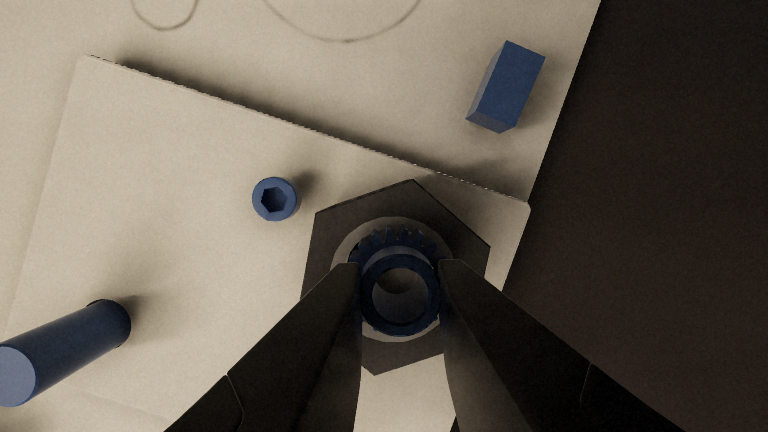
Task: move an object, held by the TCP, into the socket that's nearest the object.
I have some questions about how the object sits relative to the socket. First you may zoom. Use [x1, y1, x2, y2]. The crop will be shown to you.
[270, 200, 480, 410]
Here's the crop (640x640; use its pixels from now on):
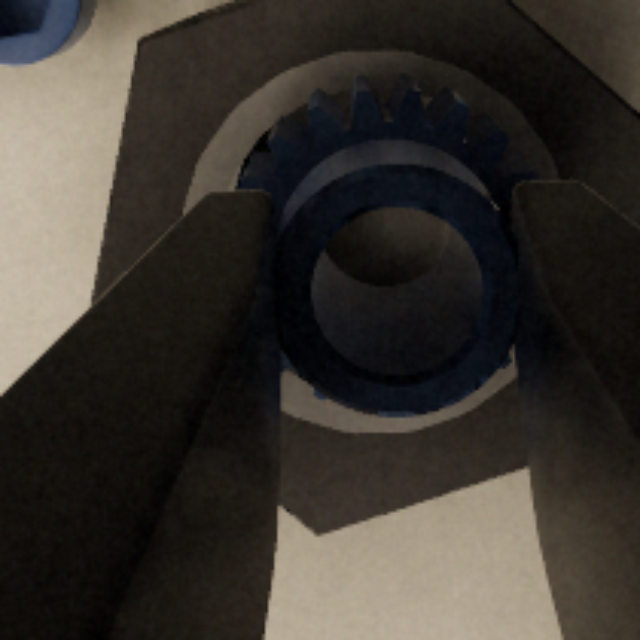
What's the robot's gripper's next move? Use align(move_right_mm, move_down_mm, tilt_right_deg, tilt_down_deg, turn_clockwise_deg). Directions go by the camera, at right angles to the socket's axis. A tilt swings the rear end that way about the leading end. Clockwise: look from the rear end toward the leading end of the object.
align(-0.7, 2.3, -1, 0, 0)
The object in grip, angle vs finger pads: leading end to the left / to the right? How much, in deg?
1 degree left
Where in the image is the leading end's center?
(385, 220)
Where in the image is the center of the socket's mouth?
(375, 244)
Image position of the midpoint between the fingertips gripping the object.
(370, 259)
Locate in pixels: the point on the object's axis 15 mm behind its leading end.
(393, 270)
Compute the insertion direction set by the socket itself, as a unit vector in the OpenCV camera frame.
[0.01, -0.08, 1.00]
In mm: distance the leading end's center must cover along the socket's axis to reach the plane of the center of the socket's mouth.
Unclear when looking along the axis: roughly 0 to 9 mm. A side view would settle it.
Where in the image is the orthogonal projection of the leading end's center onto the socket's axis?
(376, 249)
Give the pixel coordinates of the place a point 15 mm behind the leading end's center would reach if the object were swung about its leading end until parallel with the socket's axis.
(390, 270)
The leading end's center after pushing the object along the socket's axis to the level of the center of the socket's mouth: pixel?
(384, 215)
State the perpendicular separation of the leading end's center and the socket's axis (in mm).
2.4
